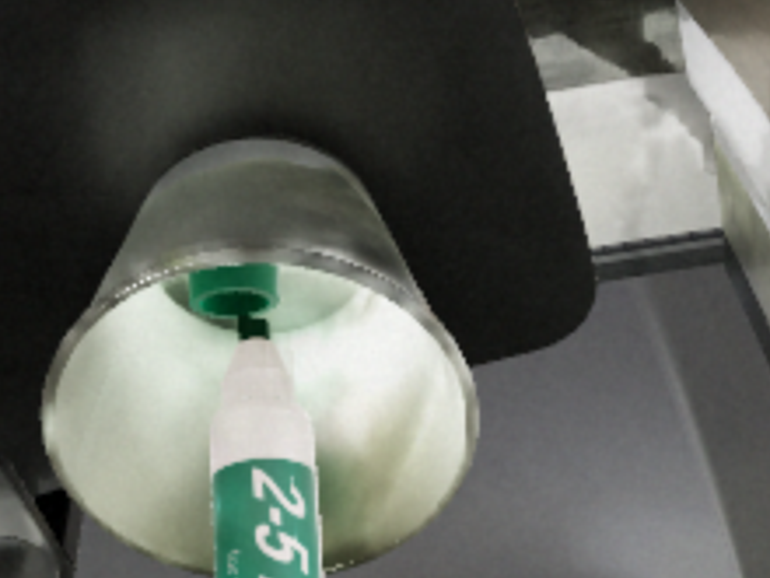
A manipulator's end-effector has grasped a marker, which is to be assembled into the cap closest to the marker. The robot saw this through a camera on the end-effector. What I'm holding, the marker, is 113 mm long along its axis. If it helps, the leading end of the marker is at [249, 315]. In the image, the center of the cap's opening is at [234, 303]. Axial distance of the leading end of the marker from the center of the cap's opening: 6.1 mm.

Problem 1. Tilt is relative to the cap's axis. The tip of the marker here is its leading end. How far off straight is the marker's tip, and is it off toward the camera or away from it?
10°, away from the camera
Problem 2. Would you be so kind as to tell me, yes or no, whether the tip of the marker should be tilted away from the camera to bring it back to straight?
No
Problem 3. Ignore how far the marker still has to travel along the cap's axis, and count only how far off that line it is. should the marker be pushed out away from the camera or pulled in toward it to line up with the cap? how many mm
pushed out away from the camera, 10 mm
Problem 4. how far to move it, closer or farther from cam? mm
farther, 10 mm
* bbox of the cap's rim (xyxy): [200, 291, 269, 315]
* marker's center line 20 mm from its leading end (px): [256, 419]
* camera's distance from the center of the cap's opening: 21.3 cm
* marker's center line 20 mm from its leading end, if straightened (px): [255, 427]
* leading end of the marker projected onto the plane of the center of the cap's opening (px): [247, 283]
